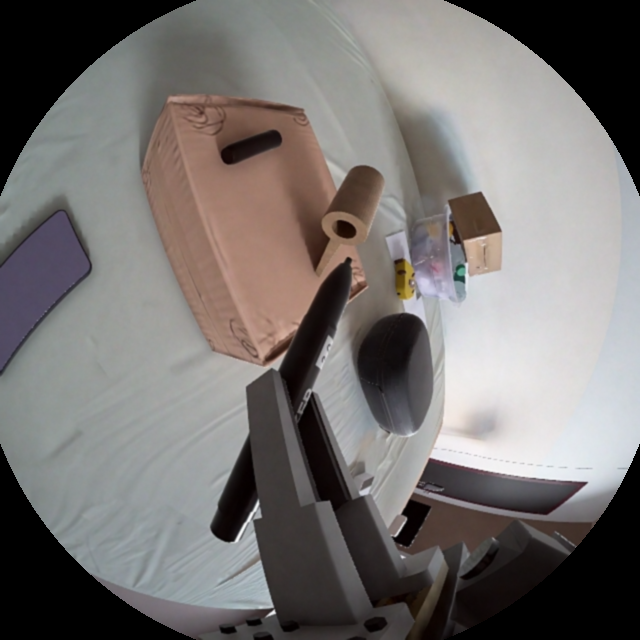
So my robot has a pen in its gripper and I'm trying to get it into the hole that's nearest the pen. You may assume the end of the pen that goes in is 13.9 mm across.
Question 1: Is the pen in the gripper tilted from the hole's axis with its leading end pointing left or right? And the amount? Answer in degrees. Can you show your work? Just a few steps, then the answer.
Leading end at (350, 257)
50 mm back along its center line: (308, 349)
If it were straight, that would be at (312, 352)
The difference has a component of 5.1 px left
At about 2.5 px/mm, that's 5.1 / 2.5 = 2.0 mm
Its back end leans asin(2.0 / 50) = 2° that way, so its leading end points right
=> 2° right

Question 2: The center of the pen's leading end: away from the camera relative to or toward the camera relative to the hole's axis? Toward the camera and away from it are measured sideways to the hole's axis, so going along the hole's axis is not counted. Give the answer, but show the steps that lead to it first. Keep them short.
Leading end at (350, 257), hole at (343, 229)
Gap along the axis ≈ 23.1 mm
Pushed straight in, it lands at (362, 225)
Its miss has a component of 10.4 px toward the camera
Scale that way ≈ 1.2 px/mm
Offset = 10.4 / 1.2 = 8.7 mm
=> Toward

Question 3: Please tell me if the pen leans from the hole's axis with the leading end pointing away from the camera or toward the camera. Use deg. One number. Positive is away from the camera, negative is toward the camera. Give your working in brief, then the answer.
Leading end at (350, 257)
50 mm back along its center line: (308, 349)
If it were straight, that would be at (312, 352)
The difference has a component of 1.1 px toward the camera
At about 0.49 px/mm, that's 1.1 / 0.49 = 2.2 mm
Its back end leans asin(2.2 / 50) = 3° that way, so its leading end points away from the camera
=> 3
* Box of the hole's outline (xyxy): [331, 219, 356, 238]
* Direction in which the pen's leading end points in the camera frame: [0.38, -0.85, 0.37]
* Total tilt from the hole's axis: 3°
